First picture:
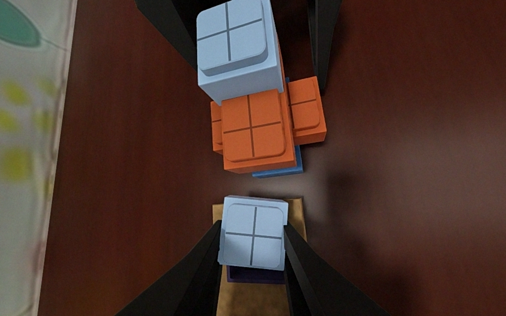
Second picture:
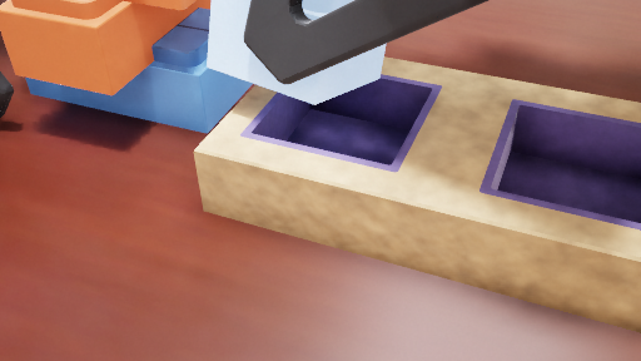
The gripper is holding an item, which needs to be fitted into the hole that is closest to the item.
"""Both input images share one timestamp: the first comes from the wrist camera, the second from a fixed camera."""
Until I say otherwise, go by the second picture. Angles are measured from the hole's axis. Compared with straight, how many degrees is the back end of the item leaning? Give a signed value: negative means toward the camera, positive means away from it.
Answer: +13°
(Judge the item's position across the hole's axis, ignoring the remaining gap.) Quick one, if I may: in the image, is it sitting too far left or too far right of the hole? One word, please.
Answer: left
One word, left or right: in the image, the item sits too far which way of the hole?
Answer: left
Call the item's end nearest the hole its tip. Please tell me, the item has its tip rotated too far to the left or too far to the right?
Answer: Too far to the left.
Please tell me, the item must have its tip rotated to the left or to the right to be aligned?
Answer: To the right.
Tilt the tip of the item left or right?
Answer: Right
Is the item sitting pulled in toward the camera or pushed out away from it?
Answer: Pushed out away from the camera, 7 mm.
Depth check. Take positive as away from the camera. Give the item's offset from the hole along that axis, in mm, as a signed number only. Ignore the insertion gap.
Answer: +7
